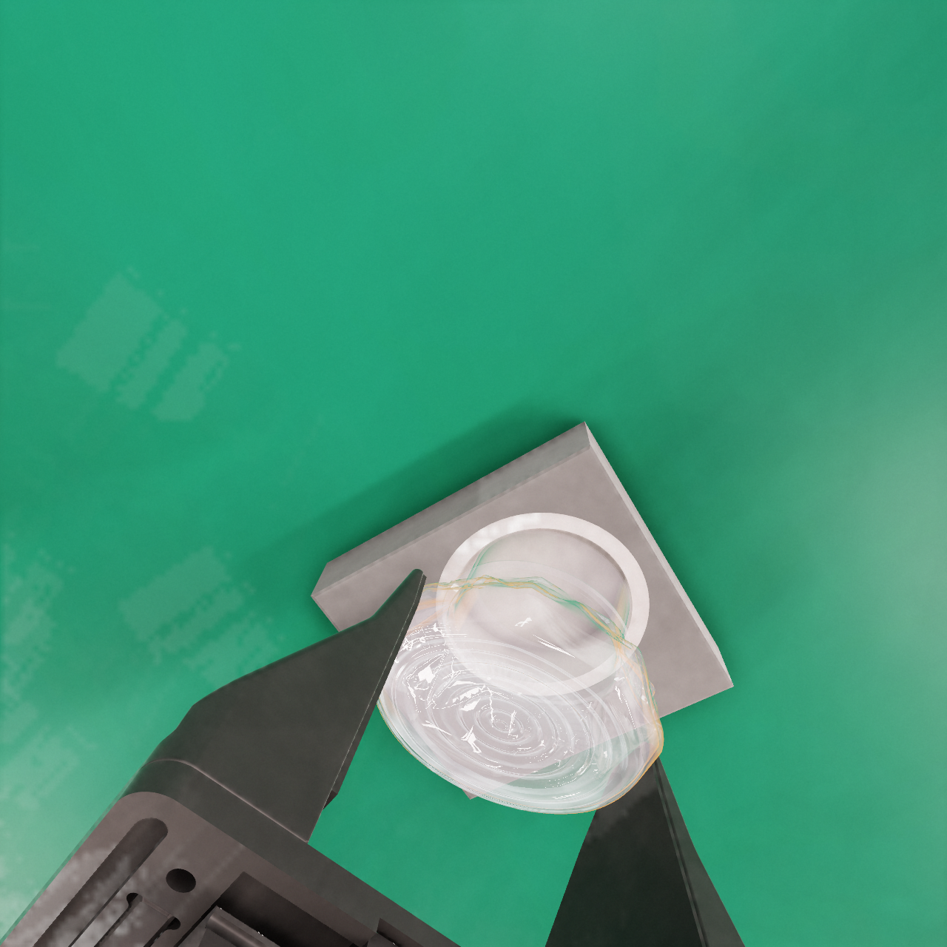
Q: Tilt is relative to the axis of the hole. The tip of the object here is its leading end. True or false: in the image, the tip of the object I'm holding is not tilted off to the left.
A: True

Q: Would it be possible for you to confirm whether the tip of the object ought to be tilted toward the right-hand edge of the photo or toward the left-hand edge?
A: It ought to be tilted toward the left-hand edge.

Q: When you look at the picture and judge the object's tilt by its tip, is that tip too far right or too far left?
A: The tip is too far right.

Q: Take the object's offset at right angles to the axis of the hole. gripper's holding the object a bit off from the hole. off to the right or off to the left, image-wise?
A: to the right

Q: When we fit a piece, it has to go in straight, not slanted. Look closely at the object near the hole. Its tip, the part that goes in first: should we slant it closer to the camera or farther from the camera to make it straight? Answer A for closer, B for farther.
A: B

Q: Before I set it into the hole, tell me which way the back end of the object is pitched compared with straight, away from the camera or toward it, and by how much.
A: Away from the camera by 12°

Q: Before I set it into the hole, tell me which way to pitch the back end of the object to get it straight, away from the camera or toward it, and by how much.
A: Toward the camera by 12°

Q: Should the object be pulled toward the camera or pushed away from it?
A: pushed

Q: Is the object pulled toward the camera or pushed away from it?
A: pulled
